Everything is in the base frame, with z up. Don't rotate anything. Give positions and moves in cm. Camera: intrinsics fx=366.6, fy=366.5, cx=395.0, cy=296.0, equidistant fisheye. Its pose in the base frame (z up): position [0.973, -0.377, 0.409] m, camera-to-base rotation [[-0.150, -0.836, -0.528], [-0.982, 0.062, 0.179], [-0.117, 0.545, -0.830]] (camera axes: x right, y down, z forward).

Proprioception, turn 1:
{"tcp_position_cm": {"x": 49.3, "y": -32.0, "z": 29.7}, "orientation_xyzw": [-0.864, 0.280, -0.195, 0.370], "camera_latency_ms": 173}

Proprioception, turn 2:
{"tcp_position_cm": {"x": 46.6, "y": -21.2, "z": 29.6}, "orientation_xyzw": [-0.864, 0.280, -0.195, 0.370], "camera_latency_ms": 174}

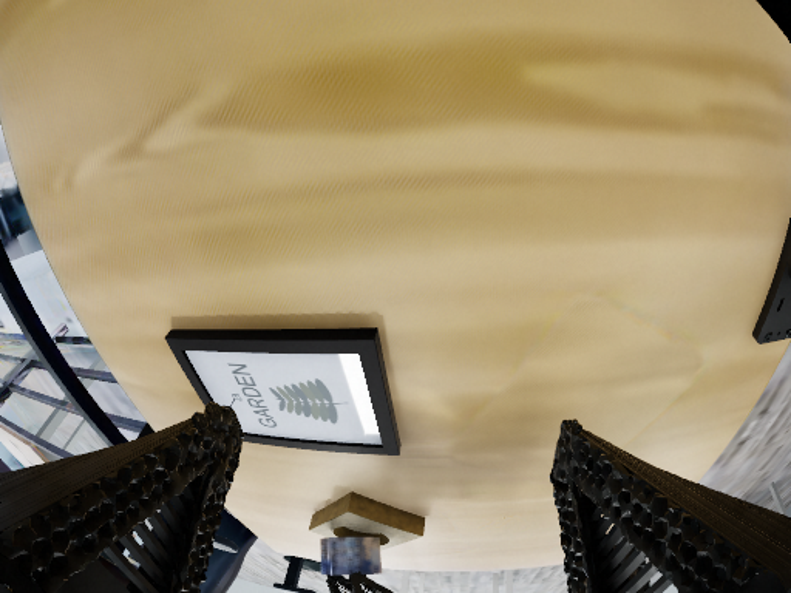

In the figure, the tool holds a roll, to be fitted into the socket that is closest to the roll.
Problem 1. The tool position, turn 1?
{"x": 49.3, "y": -32.0, "z": 29.7}
